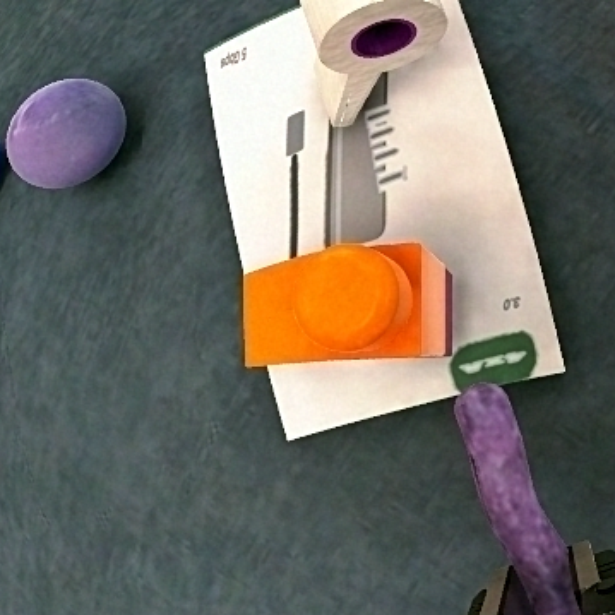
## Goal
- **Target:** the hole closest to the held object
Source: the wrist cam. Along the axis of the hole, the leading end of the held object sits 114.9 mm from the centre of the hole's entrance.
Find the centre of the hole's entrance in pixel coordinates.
(383, 38)
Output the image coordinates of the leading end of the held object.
(475, 384)
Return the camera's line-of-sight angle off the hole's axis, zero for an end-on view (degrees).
53 deg
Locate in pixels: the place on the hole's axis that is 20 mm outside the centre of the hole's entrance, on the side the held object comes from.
(401, 84)
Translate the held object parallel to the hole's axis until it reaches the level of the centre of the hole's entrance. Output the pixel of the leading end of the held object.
(356, 38)
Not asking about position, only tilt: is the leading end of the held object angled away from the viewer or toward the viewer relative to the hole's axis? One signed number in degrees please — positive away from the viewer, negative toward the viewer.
-1
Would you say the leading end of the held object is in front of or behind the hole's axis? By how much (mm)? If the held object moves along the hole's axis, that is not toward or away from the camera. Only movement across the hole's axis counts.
in front, 5.0 mm
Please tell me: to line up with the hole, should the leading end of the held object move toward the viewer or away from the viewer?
away
